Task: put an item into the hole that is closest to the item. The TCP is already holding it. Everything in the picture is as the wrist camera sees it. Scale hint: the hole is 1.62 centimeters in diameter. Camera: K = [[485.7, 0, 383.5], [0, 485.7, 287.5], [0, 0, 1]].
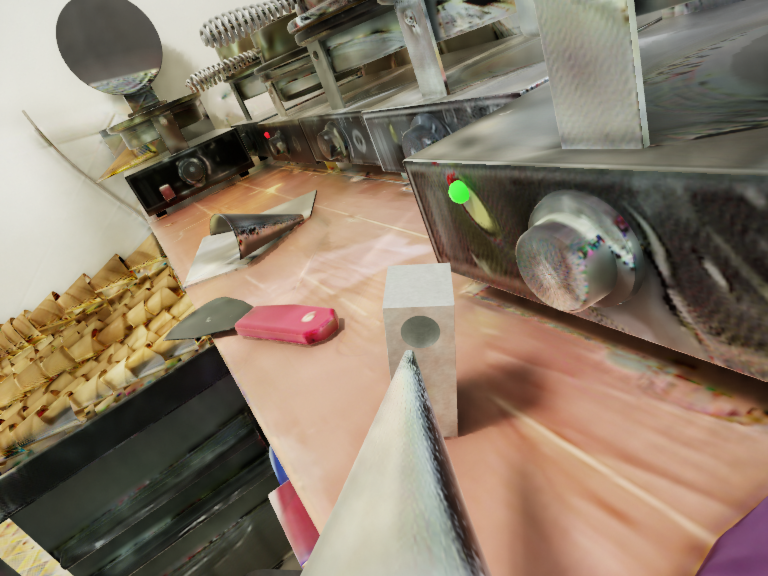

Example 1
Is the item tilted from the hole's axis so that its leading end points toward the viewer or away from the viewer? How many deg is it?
1° away

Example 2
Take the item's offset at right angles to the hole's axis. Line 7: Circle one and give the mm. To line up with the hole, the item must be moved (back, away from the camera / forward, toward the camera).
Back, away from the camera, 4 mm

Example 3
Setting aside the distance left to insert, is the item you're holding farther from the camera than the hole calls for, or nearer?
Nearer

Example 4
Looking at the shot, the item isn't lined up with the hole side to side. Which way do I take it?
Right
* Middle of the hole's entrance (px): [420, 332]
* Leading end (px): [409, 351]
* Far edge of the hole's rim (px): [419, 348]
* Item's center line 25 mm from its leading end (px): [407, 396]
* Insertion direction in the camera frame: [0.07, -0.49, 0.87]
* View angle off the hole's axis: 35°
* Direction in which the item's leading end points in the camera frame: [0.07, -0.48, 0.88]
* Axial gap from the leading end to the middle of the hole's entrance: 19 mm
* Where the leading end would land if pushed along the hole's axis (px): [410, 322]
